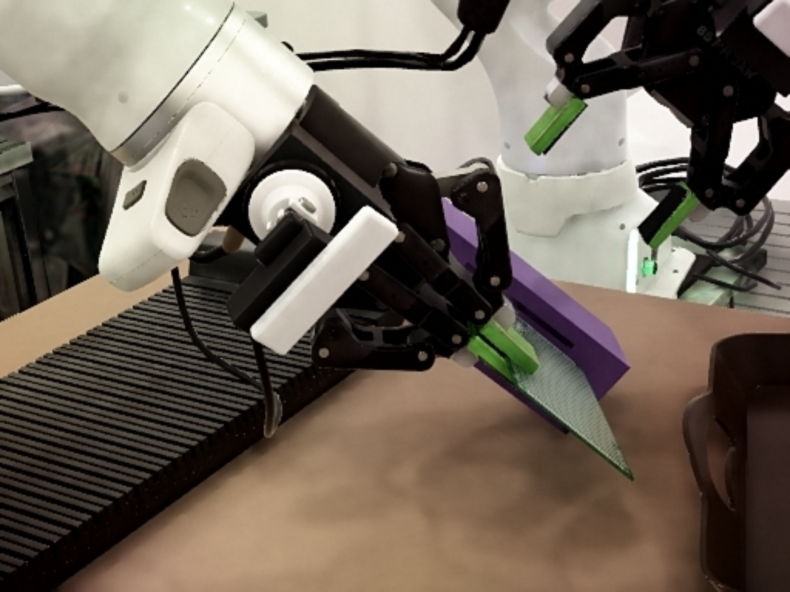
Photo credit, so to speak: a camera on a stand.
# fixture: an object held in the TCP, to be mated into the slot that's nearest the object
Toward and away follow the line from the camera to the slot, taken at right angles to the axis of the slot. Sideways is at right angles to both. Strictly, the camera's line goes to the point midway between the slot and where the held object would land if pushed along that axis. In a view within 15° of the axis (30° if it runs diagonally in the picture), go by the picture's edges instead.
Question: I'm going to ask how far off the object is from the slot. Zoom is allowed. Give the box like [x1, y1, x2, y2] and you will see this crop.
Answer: [410, 190, 690, 470]
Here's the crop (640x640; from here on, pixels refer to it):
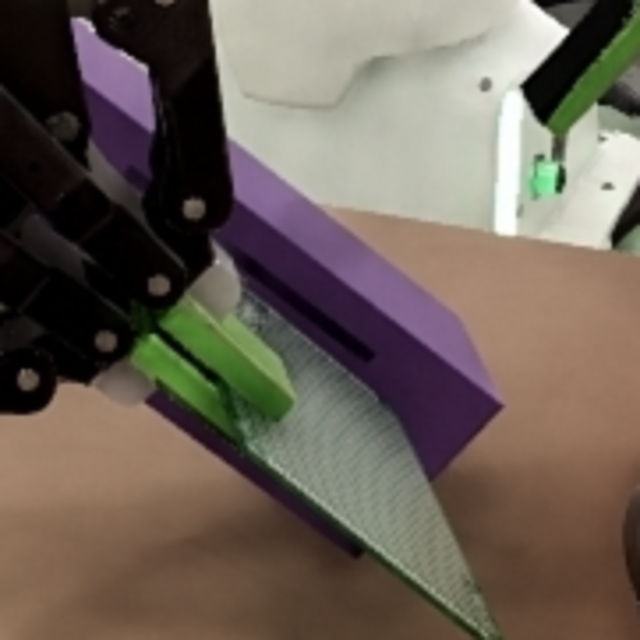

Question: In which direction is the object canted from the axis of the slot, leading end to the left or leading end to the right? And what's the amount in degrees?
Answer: 1° left

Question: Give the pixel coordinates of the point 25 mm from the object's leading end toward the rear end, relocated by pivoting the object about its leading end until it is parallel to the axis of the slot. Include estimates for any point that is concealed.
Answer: (293, 358)

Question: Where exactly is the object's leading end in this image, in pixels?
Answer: (276, 316)

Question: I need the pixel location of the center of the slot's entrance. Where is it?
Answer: (250, 266)

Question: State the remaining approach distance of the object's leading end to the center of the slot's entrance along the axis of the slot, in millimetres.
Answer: 25.3 mm

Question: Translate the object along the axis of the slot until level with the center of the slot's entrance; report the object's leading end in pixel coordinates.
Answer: (260, 275)

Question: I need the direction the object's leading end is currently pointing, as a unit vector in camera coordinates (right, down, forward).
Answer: [-0.09, -0.40, 0.91]

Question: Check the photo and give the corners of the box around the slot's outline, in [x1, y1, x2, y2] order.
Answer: [120, 164, 376, 364]

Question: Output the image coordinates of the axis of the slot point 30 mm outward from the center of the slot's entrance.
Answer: (269, 314)

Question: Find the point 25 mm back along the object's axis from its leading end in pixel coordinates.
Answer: (295, 360)

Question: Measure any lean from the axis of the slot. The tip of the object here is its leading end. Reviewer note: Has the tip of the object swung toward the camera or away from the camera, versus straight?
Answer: The tip has swung 2° toward the camera.

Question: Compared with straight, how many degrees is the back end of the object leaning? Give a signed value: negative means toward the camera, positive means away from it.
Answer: +2°

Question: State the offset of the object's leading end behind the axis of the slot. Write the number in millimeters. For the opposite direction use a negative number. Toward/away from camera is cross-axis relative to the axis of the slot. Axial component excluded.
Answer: +3.3

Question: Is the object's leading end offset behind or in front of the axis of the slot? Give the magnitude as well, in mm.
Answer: 3.3 mm behind

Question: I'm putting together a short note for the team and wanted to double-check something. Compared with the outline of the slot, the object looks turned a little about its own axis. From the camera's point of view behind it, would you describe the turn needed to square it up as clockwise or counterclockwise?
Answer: Counterclockwise
